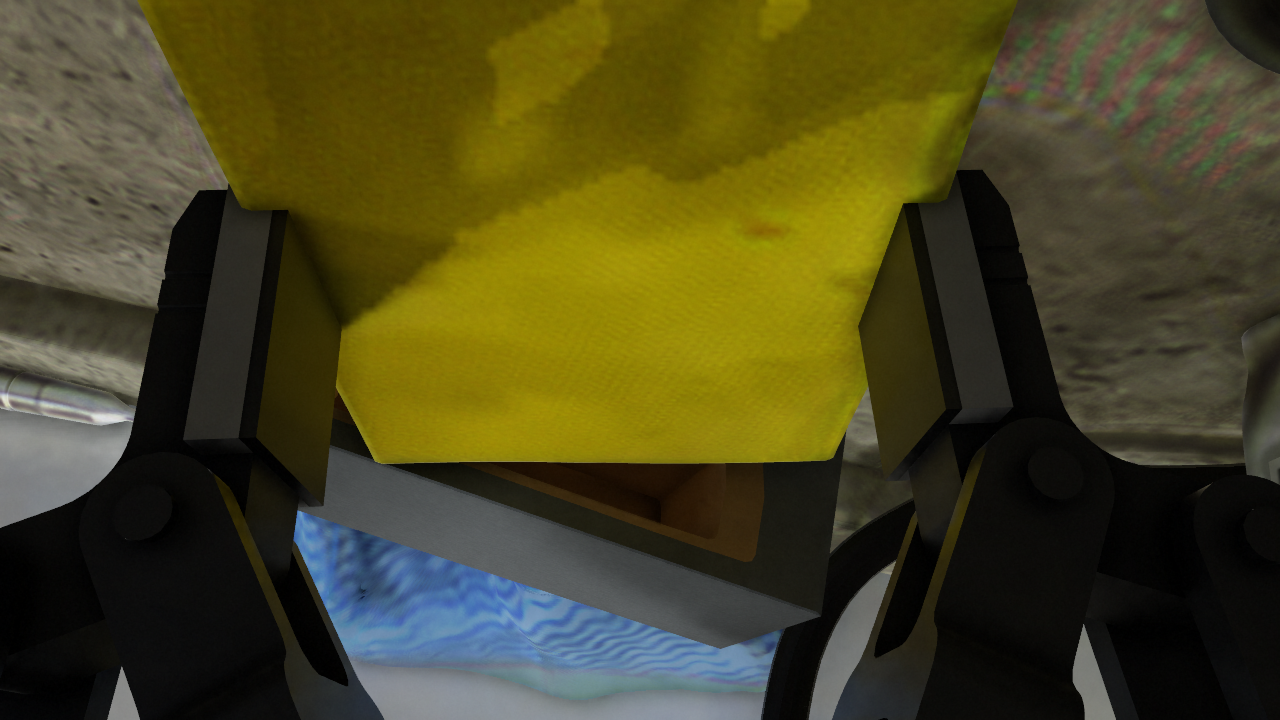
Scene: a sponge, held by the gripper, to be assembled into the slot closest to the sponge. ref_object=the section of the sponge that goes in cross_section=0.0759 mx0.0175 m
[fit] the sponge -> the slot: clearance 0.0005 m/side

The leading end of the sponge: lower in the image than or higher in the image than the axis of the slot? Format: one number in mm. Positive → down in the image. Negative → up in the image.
3.7

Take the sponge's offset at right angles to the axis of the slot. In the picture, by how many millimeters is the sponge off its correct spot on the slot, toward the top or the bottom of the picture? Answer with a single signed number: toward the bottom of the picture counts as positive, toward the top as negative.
+3.7 mm

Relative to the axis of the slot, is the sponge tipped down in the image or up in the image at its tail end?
Up

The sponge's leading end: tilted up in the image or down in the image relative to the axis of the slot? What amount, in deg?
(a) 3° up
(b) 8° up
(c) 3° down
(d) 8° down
d

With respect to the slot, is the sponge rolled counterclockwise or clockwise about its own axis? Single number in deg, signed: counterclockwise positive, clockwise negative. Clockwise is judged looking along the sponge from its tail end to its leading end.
14

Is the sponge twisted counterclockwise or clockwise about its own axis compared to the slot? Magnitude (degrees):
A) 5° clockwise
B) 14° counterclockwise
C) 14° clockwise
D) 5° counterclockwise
B
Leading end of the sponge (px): (604, 426)
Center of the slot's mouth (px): (532, 429)
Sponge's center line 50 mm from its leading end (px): (599, 226)
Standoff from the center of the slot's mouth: 15.4 mm
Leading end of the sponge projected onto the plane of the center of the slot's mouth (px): (579, 454)
